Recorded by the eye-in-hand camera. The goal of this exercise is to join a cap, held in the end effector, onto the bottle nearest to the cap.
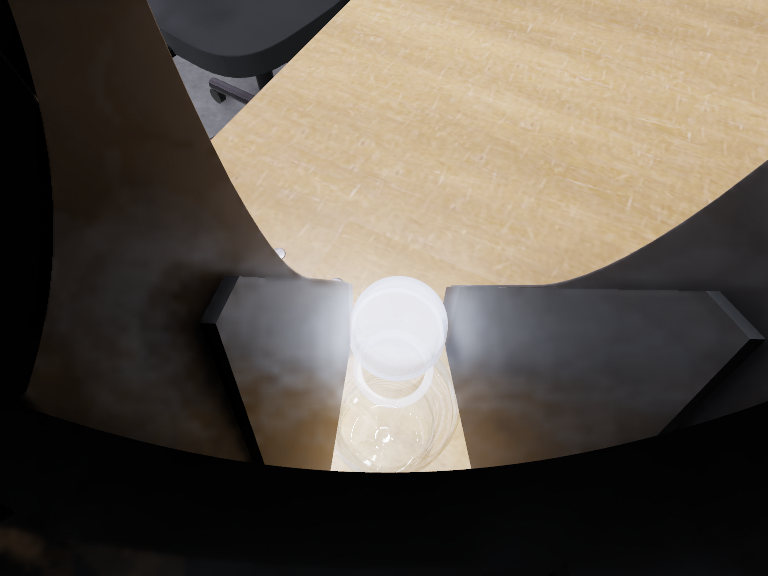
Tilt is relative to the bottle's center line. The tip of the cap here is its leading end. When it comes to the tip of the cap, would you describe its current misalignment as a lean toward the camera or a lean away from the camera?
Away

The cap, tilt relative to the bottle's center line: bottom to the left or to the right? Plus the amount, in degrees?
Left, 2°
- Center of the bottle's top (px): [393, 366]
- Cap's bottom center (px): [396, 332]
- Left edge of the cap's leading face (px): [349, 325]
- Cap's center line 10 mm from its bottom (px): [399, 323]
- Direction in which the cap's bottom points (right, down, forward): [-0.04, 0.35, 0.94]
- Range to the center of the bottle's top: 15.4 cm
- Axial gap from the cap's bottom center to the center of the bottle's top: 34 mm
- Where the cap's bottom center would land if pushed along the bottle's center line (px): [392, 367]
